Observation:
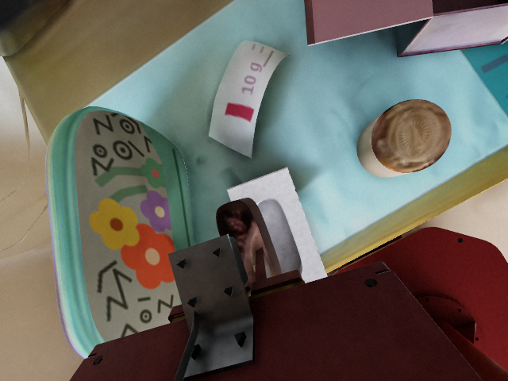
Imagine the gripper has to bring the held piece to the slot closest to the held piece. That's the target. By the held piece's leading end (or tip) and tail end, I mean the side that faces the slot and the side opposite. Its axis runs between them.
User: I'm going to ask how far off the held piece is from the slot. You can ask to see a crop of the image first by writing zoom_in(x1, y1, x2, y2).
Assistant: zoom_in(170, 150, 320, 300)
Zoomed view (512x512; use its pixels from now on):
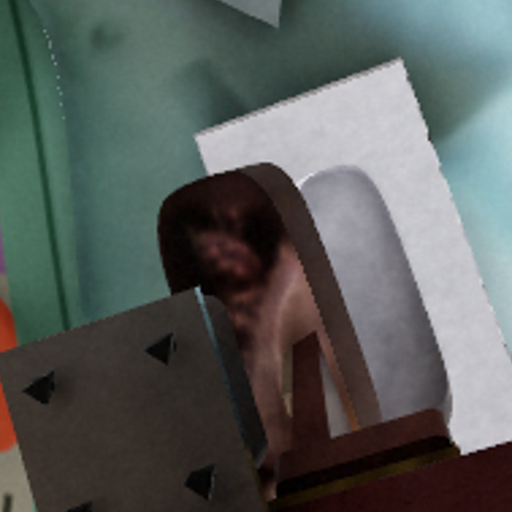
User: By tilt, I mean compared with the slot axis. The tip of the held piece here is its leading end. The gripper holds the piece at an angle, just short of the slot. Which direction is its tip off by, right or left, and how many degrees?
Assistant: Right, 1.6 degrees
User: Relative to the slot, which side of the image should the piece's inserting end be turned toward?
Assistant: Left
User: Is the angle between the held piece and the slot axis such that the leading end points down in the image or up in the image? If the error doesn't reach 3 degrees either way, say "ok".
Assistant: ok
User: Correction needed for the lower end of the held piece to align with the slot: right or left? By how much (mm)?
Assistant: right, 18 mm
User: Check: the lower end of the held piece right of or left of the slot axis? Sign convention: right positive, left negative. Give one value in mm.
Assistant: -18
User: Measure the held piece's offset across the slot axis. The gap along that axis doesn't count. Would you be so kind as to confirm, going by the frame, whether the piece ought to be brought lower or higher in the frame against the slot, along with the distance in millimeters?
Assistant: Lower, 2 mm
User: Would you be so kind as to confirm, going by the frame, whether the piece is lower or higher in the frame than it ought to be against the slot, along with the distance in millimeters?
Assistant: Higher, 2 mm
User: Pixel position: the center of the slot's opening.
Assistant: (370, 304)
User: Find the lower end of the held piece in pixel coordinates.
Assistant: (292, 322)
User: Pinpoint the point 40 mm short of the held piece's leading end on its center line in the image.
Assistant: (262, 369)
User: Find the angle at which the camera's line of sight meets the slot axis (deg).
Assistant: 10.6 degrees
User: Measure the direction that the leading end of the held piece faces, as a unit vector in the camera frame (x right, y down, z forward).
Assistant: [0.15, -0.02, 0.99]
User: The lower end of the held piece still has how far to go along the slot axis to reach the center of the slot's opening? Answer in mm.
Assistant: Can't tell exactly from nearly end-on: about 29 to 55 mm. A look from the side would help.
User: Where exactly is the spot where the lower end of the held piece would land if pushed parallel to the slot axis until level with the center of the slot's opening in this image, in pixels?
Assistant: (307, 296)
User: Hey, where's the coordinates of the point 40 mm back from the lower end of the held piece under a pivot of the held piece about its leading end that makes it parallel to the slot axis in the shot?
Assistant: (268, 364)
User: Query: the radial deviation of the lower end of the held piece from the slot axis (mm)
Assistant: 18 mm
